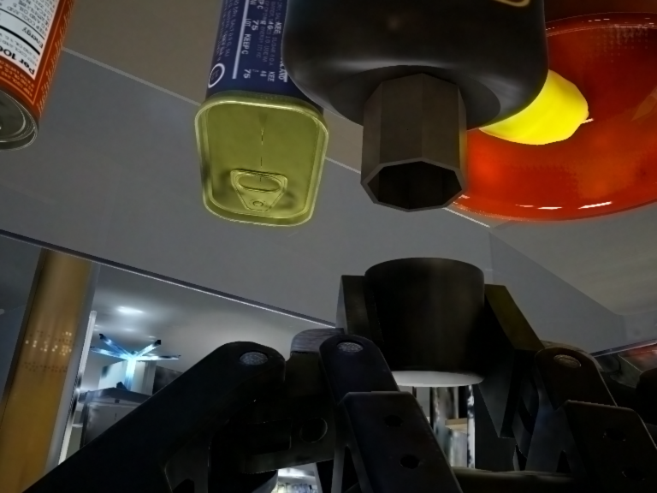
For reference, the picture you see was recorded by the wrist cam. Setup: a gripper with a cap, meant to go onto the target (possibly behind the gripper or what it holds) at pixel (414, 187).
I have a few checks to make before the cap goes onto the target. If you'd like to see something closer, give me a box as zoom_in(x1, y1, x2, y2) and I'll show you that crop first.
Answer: zoom_in(250, 123, 620, 493)
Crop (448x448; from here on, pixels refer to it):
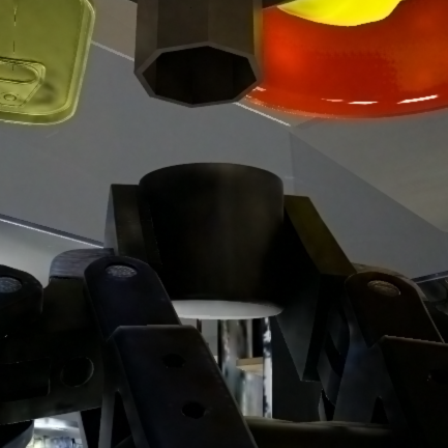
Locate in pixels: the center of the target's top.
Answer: [199, 77]
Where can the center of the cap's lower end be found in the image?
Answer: [210, 183]
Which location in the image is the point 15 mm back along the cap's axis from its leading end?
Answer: [209, 254]
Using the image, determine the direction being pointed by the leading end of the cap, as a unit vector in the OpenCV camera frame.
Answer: [0.05, -0.95, 0.32]
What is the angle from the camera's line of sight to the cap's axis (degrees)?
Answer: 73
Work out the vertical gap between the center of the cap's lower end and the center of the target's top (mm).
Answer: 13.4
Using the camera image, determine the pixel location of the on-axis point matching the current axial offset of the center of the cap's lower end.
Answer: [198, 139]
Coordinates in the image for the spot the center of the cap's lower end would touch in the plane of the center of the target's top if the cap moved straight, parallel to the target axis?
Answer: [210, 127]
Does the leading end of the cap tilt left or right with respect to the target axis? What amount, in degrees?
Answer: 0°
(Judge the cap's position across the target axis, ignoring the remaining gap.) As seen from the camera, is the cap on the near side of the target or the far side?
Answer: far
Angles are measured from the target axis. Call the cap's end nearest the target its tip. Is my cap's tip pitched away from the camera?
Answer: No.
